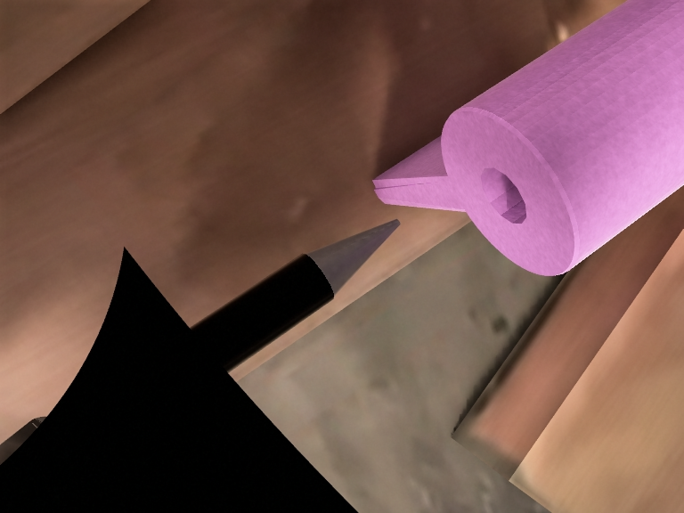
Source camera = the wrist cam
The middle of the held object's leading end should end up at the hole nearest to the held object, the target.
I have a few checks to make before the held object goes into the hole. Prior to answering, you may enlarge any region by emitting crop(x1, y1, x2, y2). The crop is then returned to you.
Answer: crop(190, 10, 600, 420)
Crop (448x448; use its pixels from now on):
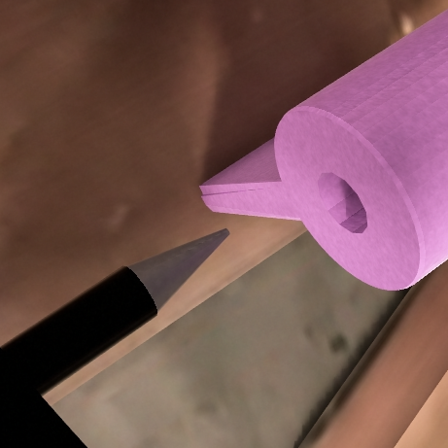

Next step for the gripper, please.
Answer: Shift the held object 0.0053 m toward the bottom of the picture and 0.0067 m nearer to the camera. Then guide it straight in.
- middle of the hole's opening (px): (342, 203)
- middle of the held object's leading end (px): (227, 231)
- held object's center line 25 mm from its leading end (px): (67, 340)
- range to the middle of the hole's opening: 11.1 cm
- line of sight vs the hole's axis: 63 degrees
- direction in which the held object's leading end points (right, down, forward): [0.80, -0.54, 0.25]
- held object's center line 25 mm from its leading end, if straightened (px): (67, 339)
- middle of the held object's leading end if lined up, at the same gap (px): (266, 255)
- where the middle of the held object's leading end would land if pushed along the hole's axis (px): (299, 182)
